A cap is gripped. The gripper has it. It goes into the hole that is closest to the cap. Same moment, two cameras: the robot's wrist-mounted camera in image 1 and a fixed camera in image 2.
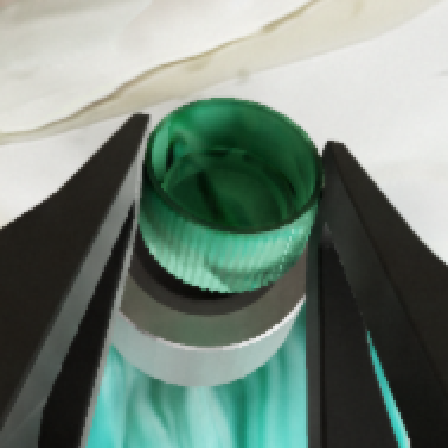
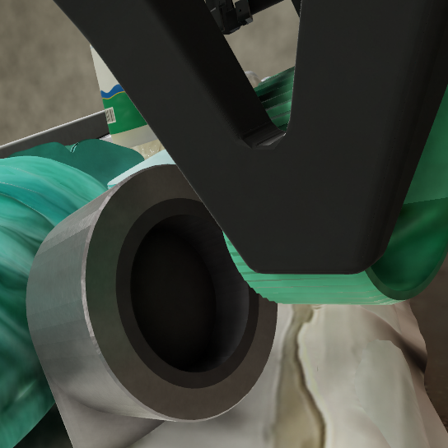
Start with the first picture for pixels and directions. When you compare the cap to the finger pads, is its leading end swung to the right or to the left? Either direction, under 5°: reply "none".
none

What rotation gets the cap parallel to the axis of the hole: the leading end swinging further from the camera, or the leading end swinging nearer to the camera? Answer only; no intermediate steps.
Further

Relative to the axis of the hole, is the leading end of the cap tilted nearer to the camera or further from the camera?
Nearer

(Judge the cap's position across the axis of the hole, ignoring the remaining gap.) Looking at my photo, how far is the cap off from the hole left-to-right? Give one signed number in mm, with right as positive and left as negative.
+3.3 mm

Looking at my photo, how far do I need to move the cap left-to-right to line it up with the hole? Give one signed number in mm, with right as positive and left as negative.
-3.3 mm

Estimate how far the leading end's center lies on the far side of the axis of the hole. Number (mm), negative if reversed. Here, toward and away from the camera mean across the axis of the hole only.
-11.9

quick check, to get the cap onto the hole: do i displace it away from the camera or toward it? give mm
away from the camera, 11.9 mm
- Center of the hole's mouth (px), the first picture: [204, 230]
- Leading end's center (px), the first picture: [222, 219]
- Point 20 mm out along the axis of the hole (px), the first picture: [211, 185]
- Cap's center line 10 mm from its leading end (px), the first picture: [229, 185]
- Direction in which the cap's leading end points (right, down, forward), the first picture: [-0.11, 0.74, 0.67]
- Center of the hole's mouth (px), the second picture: [194, 294]
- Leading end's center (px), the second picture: [285, 196]
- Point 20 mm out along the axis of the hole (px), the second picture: [275, 275]
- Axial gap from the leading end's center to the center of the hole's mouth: 28.3 mm
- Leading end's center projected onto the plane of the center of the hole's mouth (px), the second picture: [164, 244]
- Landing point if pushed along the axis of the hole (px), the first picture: [209, 281]

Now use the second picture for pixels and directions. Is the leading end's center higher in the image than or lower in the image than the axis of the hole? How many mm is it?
Higher, 11.4 mm

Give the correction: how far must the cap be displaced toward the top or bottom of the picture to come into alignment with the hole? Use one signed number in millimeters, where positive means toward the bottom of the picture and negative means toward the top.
+11.4 mm

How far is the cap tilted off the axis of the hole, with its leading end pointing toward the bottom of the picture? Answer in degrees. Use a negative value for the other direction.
-9

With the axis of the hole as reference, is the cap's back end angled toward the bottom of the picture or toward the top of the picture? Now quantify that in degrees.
Down, 9°

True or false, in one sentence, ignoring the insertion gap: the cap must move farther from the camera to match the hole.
True, it must move farther from the camera.

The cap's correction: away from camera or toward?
Away from the camera.
